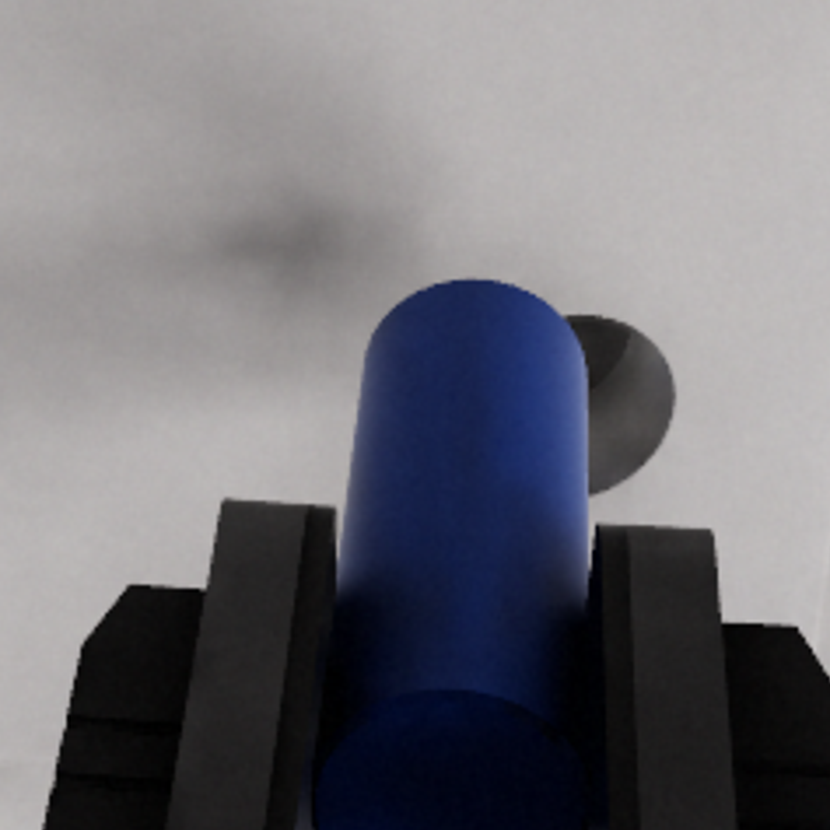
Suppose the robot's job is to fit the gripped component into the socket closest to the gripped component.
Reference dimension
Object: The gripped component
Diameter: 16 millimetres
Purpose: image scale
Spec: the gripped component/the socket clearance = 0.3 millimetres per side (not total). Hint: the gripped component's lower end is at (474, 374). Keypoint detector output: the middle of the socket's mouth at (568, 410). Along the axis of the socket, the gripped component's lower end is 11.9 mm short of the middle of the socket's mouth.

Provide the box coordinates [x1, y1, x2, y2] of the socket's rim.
[463, 317, 673, 501]
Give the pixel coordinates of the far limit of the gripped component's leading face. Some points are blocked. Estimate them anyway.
(508, 464)
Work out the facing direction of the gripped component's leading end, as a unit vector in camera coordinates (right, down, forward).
[0.06, -0.50, 0.87]
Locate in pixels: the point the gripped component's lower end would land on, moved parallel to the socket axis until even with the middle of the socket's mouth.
(446, 295)
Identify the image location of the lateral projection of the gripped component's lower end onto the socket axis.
(602, 492)
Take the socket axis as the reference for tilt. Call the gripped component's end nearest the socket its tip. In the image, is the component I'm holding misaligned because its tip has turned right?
Yes
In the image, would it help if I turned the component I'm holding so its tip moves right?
No
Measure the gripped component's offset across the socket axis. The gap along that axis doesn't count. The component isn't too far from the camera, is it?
No, it isn't.
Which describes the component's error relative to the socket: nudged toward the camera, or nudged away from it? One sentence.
It's nudged toward the camera.
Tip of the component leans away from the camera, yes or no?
Yes
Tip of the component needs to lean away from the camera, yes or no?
No
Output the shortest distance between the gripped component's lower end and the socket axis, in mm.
15 mm
